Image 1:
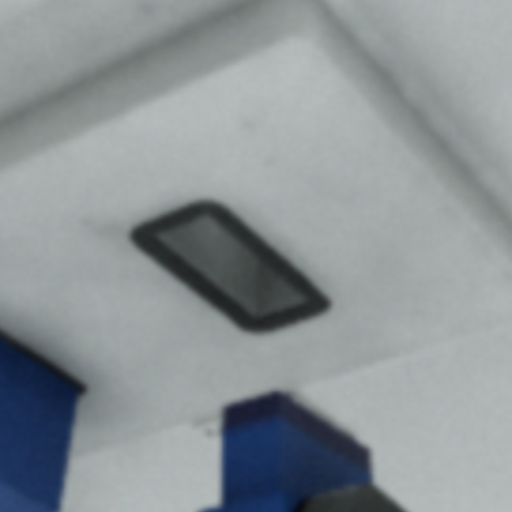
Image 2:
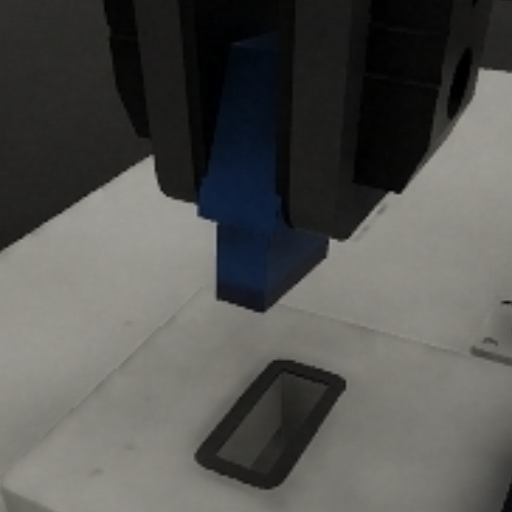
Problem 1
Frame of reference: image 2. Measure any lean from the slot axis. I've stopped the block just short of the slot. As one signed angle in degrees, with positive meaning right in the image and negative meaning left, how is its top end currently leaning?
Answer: 3°

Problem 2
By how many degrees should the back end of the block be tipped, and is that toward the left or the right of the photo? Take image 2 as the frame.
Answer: 3°, toward the left.

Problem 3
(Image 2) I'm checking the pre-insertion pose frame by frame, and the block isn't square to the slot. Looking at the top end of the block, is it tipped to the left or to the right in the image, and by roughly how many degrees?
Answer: To the right, about 3°

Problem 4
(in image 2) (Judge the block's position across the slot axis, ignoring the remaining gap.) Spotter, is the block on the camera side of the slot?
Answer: No

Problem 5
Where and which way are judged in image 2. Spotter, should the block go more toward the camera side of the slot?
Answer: Yes

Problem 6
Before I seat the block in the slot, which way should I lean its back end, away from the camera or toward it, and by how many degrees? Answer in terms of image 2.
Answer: Toward the camera, by 4 degrees.

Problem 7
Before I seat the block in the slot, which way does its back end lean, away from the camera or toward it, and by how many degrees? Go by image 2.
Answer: Away from the camera, by 4 degrees.
